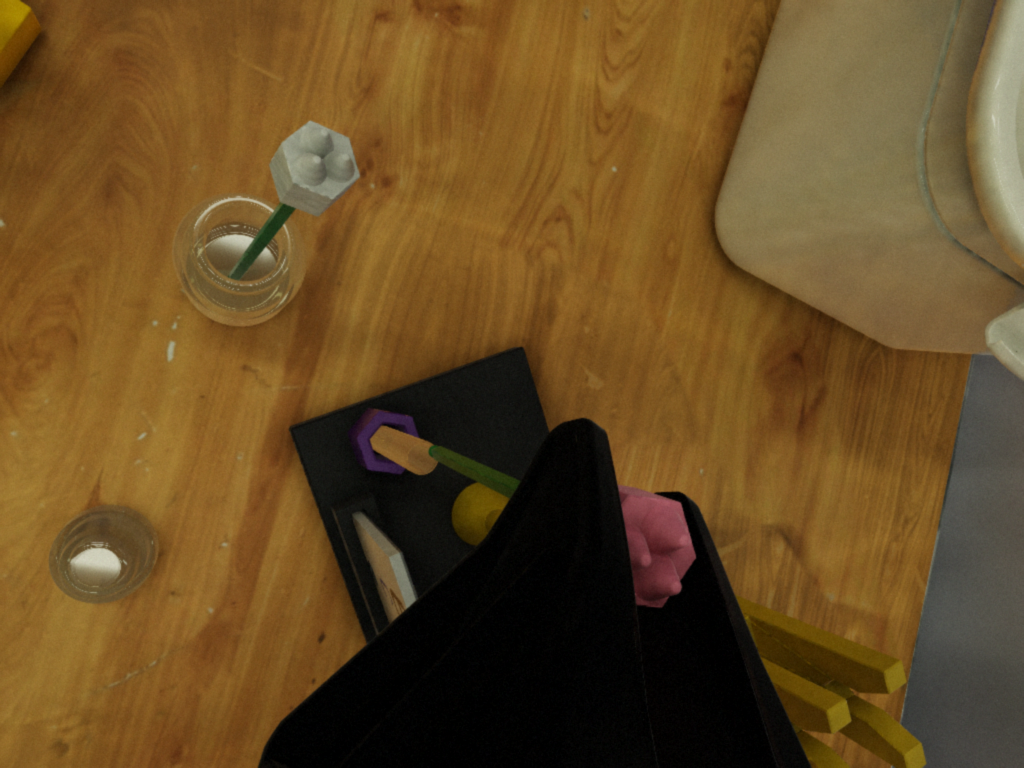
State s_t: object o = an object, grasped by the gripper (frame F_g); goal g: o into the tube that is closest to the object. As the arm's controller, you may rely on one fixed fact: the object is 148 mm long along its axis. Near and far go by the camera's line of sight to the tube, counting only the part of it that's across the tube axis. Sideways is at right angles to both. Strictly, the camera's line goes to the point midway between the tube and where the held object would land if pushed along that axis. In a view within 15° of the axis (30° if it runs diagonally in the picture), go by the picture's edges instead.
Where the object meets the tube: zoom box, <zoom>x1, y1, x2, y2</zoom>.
<zoom>370, 400, 470, 500</zoom>
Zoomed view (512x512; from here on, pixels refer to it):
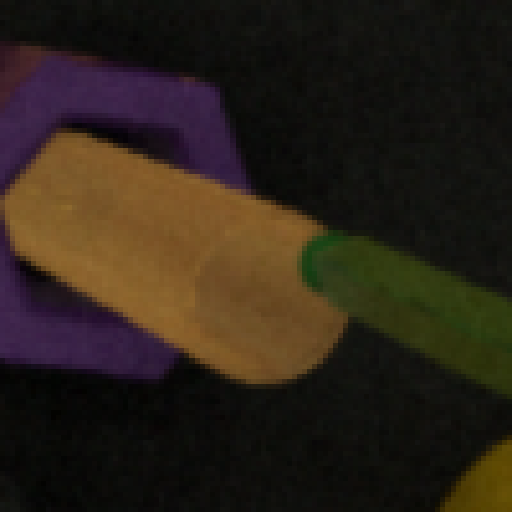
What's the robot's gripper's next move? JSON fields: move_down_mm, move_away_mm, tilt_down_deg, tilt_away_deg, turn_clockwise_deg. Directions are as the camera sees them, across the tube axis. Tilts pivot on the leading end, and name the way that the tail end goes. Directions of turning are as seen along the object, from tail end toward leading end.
{"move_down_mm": 3.9, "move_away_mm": -1.6, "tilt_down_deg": -1, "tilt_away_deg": 0, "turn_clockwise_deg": 0}
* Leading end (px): (322, 259)
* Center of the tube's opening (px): (267, 295)
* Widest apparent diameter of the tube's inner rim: 151 px
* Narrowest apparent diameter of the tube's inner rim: 142 px
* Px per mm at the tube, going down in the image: 14.2
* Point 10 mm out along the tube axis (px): (305, 313)
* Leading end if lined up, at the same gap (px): (280, 301)
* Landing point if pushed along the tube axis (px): (309, 254)
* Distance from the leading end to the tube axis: 4.2 mm
